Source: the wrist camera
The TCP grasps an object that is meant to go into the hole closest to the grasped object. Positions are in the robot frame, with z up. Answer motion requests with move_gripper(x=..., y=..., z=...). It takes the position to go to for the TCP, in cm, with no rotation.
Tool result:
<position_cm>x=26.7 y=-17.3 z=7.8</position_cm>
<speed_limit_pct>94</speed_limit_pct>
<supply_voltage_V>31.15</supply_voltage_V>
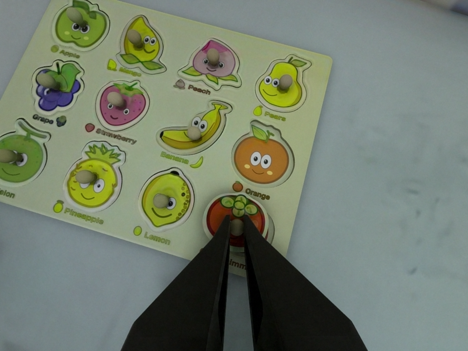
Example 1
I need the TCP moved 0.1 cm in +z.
move_gripper(x=26.7, y=-17.3, z=7.9)
